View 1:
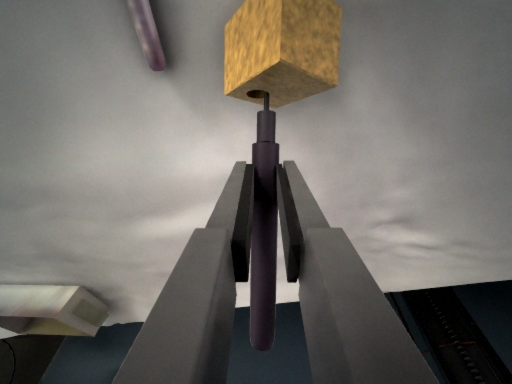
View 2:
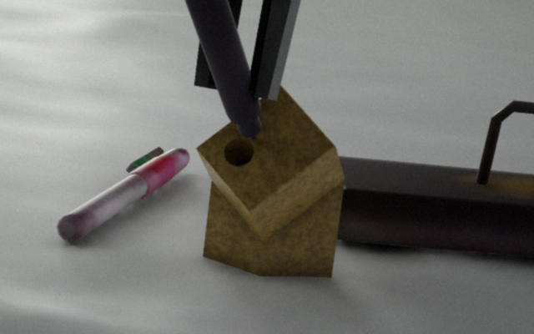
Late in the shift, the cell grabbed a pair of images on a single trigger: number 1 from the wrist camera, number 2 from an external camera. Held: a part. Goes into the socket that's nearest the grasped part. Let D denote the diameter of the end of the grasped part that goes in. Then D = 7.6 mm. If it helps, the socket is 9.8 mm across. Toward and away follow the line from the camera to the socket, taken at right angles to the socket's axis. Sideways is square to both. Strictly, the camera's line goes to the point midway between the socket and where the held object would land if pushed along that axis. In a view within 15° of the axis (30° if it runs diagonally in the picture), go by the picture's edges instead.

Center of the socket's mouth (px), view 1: (257,94)
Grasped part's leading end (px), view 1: (266,92)
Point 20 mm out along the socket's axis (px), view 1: (256,142)
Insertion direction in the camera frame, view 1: [0.02, -0.99, -0.11]
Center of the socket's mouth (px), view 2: (238,152)
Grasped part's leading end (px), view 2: (253,138)
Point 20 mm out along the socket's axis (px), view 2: (227,126)
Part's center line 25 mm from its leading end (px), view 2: (241,102)
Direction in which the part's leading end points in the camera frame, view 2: [0.14, 0.42, 0.90]
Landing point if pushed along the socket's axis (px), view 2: (254,139)
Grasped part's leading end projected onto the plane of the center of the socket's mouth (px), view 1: (266,89)

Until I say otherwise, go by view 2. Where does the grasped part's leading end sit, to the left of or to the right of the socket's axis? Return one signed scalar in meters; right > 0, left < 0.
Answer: 0.0061

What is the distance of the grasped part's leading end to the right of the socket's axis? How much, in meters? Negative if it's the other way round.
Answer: 0.0061

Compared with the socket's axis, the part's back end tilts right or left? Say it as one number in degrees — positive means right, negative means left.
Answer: 1

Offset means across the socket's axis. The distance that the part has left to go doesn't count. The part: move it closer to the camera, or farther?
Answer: Closer

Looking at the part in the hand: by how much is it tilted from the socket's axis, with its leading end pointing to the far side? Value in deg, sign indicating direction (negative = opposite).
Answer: -1
